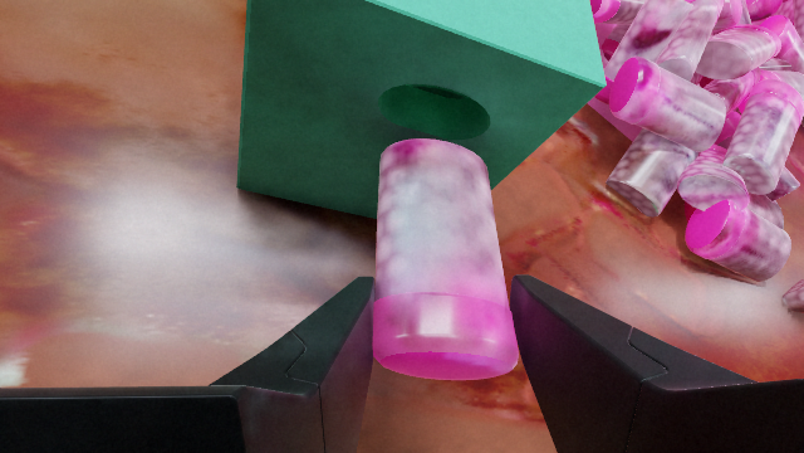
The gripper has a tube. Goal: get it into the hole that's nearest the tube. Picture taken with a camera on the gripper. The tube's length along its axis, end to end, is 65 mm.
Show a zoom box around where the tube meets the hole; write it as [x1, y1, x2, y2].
[210, 0, 650, 440]
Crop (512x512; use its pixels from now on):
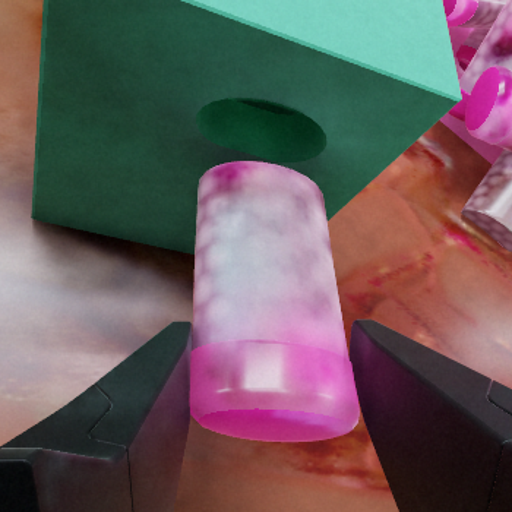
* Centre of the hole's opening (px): [264, 130]
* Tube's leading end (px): [263, 188]
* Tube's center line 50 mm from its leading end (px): [274, 362]
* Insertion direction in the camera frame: [0.06, -0.89, 0.45]
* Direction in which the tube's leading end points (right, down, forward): [0.00, -0.84, 0.55]
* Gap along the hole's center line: 12 mm
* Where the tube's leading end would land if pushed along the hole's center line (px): [264, 153]
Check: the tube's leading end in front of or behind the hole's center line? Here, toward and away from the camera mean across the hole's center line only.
Behind
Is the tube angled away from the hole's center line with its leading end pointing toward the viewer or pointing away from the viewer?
Away
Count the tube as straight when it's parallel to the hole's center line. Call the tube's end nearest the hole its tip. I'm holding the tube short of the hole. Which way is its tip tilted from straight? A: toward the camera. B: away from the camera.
B
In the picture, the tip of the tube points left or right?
left
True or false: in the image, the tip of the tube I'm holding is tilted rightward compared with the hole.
False
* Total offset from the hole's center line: 9 mm
